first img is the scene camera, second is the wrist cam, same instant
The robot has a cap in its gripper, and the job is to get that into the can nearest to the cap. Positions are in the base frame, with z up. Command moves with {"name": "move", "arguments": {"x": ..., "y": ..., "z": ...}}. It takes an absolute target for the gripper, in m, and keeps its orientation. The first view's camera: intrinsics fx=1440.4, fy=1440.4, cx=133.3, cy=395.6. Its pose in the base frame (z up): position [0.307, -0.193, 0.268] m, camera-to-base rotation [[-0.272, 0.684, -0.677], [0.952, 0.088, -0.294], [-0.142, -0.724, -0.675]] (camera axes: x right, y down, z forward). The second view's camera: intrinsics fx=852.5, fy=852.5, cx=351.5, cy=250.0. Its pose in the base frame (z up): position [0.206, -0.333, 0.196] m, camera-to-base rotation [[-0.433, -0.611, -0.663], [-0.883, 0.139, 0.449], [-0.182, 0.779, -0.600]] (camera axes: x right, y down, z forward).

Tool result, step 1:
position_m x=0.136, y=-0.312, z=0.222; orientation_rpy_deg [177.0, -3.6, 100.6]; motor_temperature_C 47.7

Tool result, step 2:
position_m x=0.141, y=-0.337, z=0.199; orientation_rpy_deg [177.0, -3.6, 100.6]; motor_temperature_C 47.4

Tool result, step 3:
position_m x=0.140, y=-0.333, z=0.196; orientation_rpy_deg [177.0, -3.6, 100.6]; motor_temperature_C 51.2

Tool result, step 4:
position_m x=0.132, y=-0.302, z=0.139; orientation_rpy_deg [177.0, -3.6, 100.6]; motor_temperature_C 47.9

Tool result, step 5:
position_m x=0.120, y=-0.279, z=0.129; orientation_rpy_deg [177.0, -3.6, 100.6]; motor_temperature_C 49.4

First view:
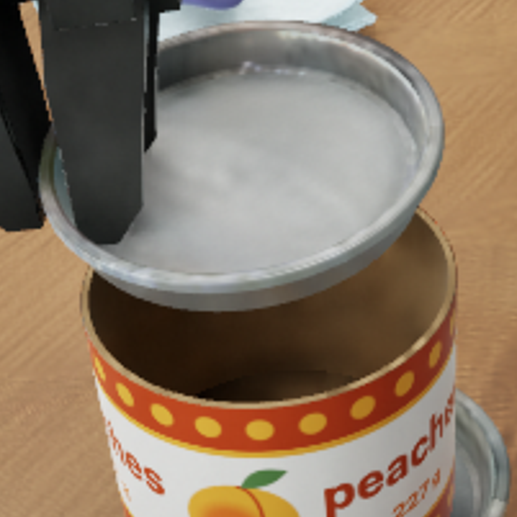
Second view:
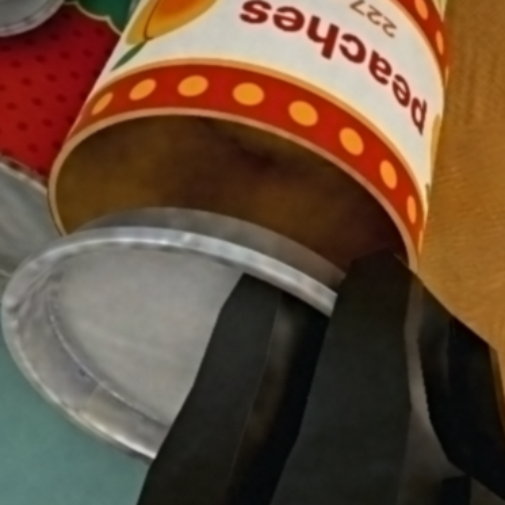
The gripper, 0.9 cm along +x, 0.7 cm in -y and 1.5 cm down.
{"name": "move", "arguments": {"x": 0.129, "y": -0.286, "z": 0.114}}

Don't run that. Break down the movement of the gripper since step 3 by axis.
x=-0.020, y=0.054, z=-0.067

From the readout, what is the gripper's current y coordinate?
-0.279
